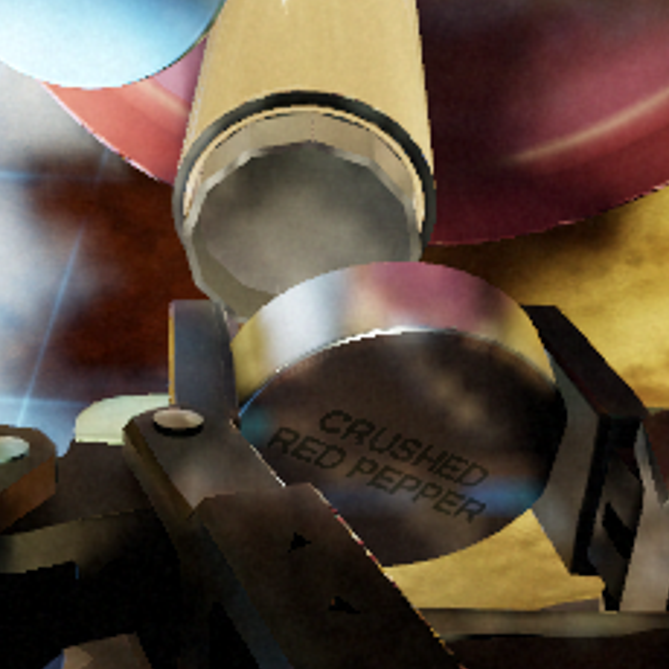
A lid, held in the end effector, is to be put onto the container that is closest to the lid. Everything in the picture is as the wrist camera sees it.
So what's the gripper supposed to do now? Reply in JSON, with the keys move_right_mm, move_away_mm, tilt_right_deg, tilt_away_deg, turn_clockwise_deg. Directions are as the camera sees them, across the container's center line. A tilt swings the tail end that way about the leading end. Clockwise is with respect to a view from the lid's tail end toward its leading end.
{"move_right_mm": -11.3, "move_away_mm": 1.1, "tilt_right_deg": -8, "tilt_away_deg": -2, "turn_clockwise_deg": 0}

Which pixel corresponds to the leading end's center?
x=376, y=391

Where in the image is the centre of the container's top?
x=299, y=245

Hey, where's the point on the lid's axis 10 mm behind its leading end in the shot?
x=388, y=445

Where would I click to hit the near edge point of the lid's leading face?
x=384, y=260

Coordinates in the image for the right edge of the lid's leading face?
x=542, y=380

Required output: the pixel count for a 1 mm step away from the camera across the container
5.3

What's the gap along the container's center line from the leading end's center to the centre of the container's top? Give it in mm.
36.1 mm

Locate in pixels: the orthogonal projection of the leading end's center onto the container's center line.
x=290, y=395

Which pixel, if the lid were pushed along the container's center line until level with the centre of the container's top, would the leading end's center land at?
x=372, y=240

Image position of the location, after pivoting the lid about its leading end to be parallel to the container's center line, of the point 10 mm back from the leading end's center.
x=377, y=443
